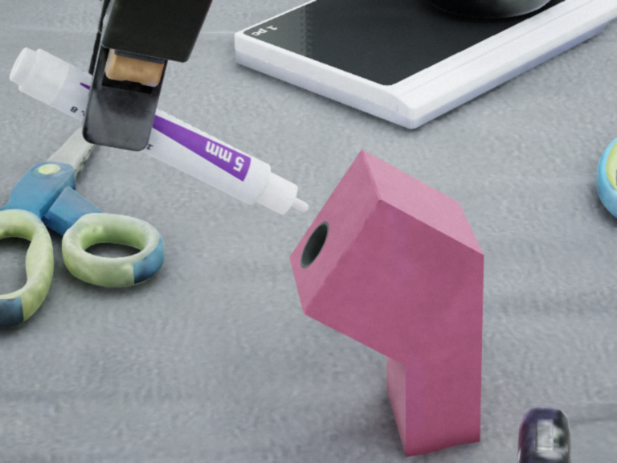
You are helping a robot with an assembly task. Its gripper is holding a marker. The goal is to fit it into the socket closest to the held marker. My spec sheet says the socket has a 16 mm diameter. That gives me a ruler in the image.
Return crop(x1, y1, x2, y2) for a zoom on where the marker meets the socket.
crop(170, 100, 390, 320)
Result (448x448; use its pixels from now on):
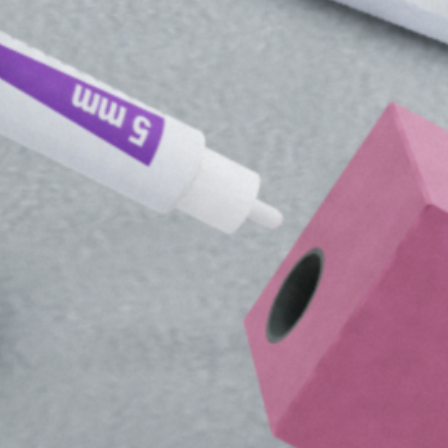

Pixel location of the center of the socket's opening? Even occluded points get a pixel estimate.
[294, 295]

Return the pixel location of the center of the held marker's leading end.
[281, 222]

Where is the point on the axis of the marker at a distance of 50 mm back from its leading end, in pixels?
[23, 94]

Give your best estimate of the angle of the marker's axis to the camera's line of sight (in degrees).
71 degrees

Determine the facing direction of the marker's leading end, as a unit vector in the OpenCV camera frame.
[0.84, 0.42, 0.33]

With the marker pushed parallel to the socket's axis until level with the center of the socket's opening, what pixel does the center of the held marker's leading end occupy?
[320, 243]

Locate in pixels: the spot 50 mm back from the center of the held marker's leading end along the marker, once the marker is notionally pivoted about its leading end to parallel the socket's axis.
[25, 87]

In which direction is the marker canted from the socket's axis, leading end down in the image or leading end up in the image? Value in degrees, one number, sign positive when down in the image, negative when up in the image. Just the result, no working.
-1

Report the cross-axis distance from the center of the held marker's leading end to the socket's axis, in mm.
9.8 mm
